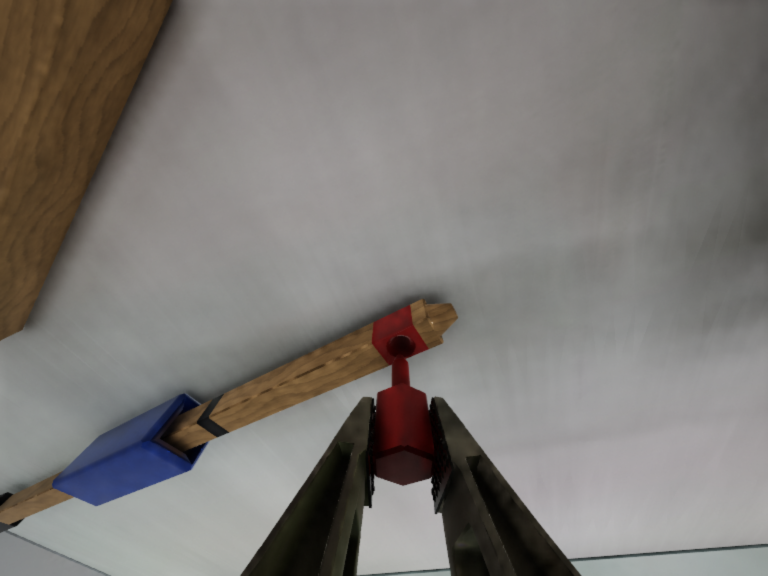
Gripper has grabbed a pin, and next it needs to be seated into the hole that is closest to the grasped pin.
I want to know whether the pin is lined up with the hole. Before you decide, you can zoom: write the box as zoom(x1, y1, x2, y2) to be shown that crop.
zoom(360, 330, 460, 430)
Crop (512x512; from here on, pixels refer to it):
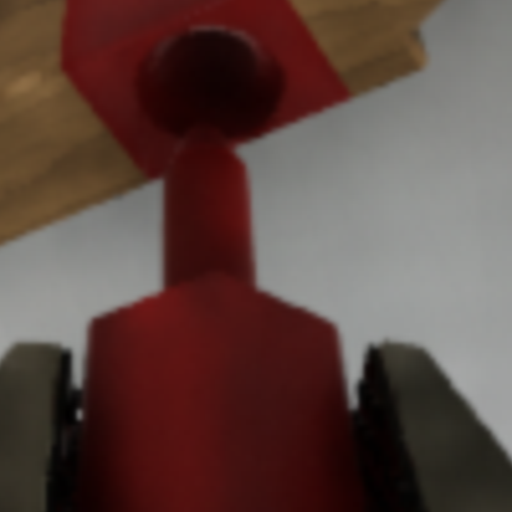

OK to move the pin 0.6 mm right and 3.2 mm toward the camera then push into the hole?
Yes. It's already straight, so go ahead.
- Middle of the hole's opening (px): [209, 85]
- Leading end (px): [204, 136]
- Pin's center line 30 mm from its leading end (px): [215, 469]
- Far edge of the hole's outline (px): [211, 137]
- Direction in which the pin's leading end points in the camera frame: [0.03, -0.46, 0.89]
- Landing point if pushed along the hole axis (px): [203, 114]
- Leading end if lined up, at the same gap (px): [210, 107]
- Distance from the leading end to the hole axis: 3.2 mm
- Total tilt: 1°
